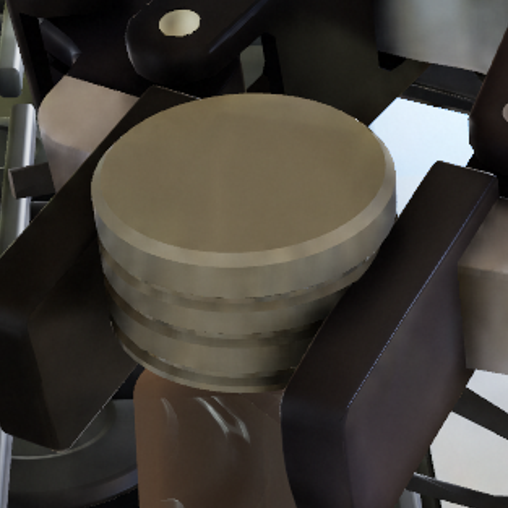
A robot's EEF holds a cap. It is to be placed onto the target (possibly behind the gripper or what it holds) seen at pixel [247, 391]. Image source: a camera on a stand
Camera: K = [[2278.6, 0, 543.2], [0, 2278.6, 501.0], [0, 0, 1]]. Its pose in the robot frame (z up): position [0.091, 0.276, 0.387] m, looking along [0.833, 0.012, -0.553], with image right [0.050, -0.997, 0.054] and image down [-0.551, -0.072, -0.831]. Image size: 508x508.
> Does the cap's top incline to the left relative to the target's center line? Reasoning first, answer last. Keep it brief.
Lower end at (256, 302)
10 mm back along its center line: (248, 225)
If it were straight, that would be at (254, 218)
The difference has a component of 5.9 px to the left
At about 9.69 px/mm, that's 5.9 / 9.69 = 0.6 mm
Its top leans asin(0.6 / 10) = 3° that way, so its lower end points to the right
Answer: Yes
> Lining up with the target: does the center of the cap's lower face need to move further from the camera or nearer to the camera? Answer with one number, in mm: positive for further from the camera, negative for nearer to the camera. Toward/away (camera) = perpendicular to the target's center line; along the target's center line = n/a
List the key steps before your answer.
Lower end at (256, 302), target at (247, 391)
Gap along the axis ≈ 12.2 mm
Pushed straight on, it lands at (257, 400)
Its miss has a component of 9.3 px nearer to the camera
Scale that way ≈ 4.7 px/mm
Offset = 9.3 / 4.7 = 2.0 mm
Answer: 2.0
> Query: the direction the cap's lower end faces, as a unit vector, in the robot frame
[0.15, -0.04, -0.99]
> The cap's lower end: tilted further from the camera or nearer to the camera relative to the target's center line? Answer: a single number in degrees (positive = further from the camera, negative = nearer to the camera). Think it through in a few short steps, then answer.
If it were straight, the cap would be seen about 61° from end-on
It's seen about 53° from end-on
Its top leans 61 - 53 = 8° nearer to the camera, so its lower end points further from the camera
Answer: 8
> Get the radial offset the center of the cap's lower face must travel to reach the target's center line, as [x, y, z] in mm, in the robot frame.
[1.8, 1.4, 0.0]
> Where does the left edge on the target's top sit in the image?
(132, 393)
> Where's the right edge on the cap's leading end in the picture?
(400, 294)
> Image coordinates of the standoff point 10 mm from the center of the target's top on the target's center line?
(246, 312)
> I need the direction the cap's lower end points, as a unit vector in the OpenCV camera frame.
[-0.01, 0.74, 0.67]
